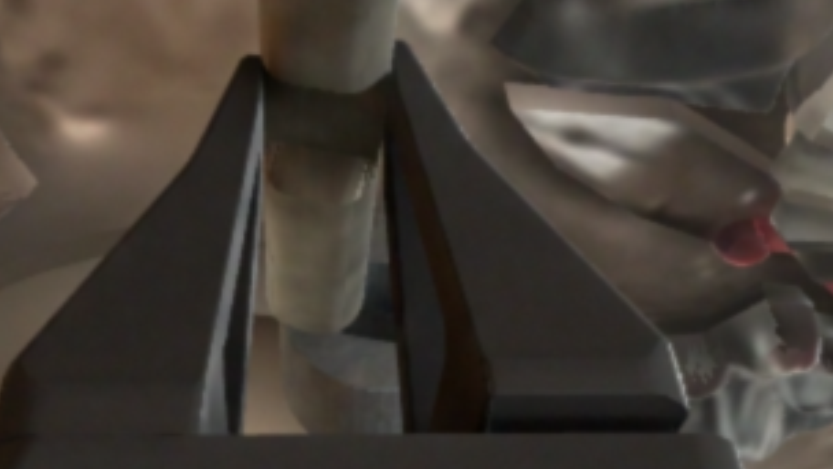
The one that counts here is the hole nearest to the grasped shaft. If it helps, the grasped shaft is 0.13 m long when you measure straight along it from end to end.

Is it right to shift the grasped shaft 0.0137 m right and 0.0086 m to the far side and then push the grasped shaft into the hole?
Not yet. Swing the grasped shaft's tail end 12° to the far side, pivoting on its leading end. Then make that move, and slide it straight in.
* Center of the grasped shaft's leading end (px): (315, 294)
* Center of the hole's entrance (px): (378, 303)
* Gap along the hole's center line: 0.0128 m
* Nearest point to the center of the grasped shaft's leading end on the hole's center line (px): (381, 265)
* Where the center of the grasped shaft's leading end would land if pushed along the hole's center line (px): (314, 332)
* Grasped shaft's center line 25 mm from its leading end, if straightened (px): (316, 211)
